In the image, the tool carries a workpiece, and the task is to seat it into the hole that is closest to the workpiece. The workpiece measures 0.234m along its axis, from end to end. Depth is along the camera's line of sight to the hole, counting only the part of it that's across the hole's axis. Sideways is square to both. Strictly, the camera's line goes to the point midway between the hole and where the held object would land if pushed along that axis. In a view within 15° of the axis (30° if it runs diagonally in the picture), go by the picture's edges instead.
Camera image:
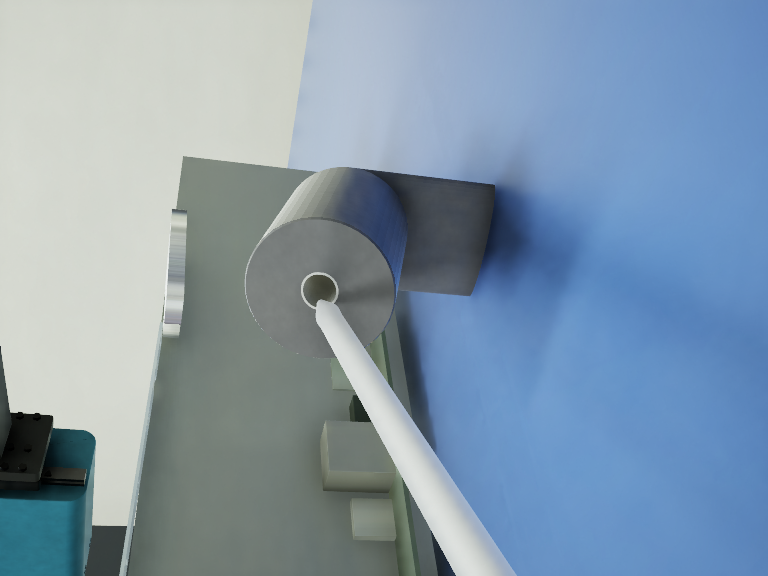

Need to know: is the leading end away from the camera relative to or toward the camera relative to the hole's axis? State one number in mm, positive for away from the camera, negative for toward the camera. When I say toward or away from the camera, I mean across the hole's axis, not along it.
1.7
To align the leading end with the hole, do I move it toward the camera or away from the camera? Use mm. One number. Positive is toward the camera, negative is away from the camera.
1.7
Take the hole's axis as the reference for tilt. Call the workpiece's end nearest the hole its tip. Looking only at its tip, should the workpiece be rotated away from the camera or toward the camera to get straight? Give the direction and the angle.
Toward the camera, 14°
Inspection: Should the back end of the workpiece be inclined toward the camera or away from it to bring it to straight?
The back end should be inclined 14° away from the camera.
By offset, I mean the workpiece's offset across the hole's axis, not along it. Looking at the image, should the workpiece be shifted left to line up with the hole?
Yes
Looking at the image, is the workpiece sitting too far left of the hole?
No
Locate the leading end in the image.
(320, 303)
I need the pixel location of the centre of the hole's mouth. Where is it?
(319, 291)
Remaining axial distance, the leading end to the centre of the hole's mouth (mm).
2.4 mm
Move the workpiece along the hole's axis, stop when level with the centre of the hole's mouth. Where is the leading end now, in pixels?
(322, 299)
